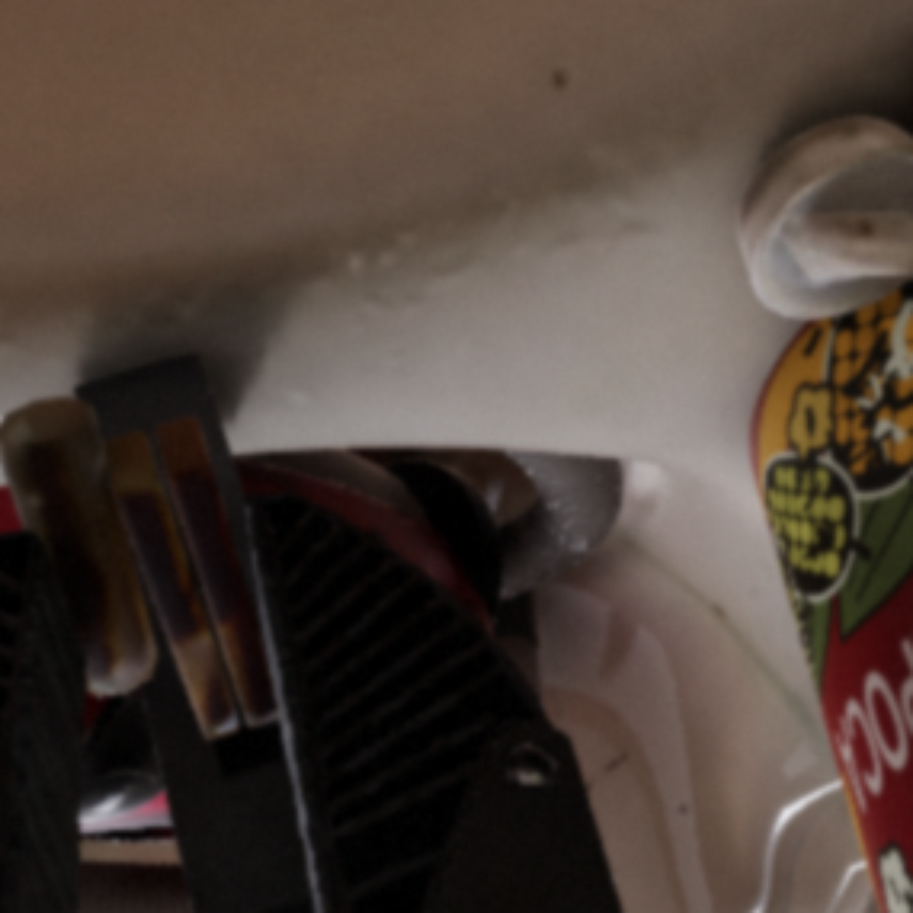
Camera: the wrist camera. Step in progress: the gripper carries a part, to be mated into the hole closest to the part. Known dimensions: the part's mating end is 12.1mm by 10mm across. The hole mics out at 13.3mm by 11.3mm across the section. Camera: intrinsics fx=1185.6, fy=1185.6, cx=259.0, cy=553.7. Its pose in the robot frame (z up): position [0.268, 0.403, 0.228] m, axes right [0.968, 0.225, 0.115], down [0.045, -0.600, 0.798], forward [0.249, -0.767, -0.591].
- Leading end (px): [237, 705]
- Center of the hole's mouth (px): [250, 735]
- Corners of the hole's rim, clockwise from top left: [203, 718], [281, 694], [299, 753], [219, 778]
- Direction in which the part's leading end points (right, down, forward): [0.16, 0.66, 0.74]
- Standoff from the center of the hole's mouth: 14.1 mm
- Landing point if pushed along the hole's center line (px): [253, 746]
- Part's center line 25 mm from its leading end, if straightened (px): [204, 618]

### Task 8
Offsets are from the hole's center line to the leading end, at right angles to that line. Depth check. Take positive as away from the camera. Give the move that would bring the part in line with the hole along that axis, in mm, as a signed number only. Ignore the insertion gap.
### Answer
+2.1

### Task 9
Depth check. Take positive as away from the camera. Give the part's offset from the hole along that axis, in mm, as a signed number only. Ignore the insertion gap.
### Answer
-2.1

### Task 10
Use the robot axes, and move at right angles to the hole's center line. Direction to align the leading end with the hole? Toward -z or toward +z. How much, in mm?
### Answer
-z, 2.1 mm

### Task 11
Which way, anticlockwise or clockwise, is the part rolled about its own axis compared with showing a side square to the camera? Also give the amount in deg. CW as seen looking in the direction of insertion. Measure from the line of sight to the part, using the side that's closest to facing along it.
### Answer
Clockwise, 2°

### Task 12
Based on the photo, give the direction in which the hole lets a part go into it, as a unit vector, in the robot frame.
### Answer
[0.38, -0.92, 0.00]

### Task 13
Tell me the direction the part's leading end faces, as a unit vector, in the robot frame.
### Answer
[0.37, -0.92, 0.11]

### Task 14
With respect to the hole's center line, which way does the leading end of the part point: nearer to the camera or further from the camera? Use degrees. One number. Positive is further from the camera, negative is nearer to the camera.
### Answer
-6

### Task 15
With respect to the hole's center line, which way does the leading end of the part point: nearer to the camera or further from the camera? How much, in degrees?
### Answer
Nearer, 6°

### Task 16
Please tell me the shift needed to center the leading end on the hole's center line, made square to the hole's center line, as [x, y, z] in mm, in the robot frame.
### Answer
[-0.2, -0.1, -2.1]
